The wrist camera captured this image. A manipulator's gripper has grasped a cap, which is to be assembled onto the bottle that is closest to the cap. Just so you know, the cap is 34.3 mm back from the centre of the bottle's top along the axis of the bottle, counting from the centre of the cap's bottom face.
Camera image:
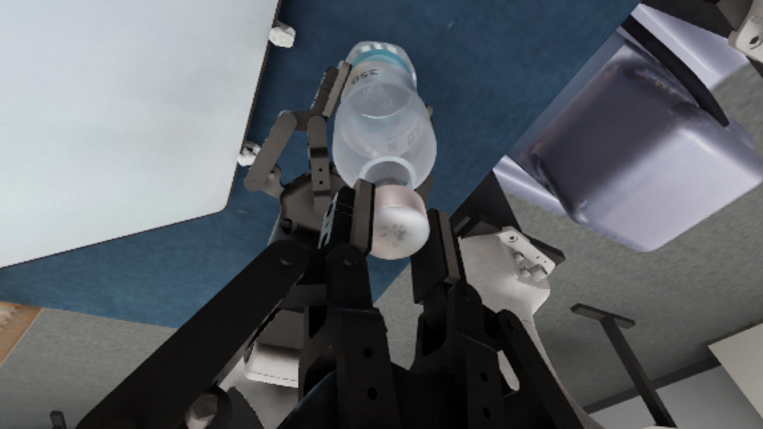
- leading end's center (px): (391, 212)
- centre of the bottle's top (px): (387, 180)
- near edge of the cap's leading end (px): (388, 184)
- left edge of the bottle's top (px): (358, 183)
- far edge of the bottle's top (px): (389, 201)
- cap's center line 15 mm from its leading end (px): (393, 235)
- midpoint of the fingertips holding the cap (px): (393, 219)
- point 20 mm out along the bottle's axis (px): (390, 205)
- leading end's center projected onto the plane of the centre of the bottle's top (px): (386, 166)
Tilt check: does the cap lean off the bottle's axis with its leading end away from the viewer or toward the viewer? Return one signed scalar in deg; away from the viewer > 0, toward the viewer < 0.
5
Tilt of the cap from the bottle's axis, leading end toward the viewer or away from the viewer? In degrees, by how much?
away, 5°
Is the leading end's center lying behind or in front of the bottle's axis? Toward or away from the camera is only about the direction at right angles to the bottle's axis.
in front
